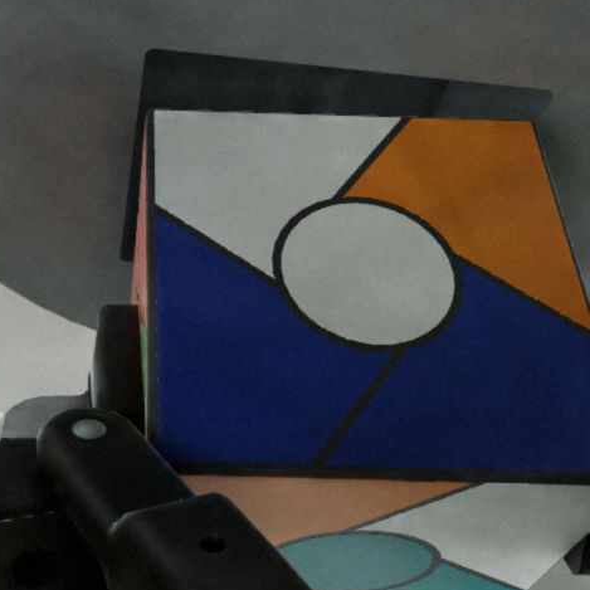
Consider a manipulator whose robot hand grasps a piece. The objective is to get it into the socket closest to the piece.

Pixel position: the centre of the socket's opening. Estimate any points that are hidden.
(306, 188)

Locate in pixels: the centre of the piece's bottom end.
(307, 229)

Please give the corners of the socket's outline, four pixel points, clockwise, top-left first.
(145, 47), (556, 90), (427, 293), (119, 261)

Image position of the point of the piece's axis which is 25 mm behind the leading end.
(322, 358)

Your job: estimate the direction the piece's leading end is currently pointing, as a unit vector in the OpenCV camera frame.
[0.02, -0.80, 0.59]

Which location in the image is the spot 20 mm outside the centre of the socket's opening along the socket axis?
(308, 291)

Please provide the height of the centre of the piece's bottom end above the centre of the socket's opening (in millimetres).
5

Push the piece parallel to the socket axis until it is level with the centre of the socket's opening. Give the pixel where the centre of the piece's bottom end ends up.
(306, 206)

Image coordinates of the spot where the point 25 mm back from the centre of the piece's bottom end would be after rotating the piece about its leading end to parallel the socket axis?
(308, 363)

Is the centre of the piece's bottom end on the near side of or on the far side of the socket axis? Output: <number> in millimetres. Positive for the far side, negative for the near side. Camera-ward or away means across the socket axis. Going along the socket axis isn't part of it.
5

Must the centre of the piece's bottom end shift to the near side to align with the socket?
yes

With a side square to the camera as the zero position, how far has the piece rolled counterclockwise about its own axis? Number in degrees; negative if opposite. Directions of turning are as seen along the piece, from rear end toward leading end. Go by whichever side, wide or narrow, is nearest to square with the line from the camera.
-14

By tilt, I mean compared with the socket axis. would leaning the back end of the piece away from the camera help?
yes

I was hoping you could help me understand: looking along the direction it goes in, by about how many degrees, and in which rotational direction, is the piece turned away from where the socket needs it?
2° counterclockwise

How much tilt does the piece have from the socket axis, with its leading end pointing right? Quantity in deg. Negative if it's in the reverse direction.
-5
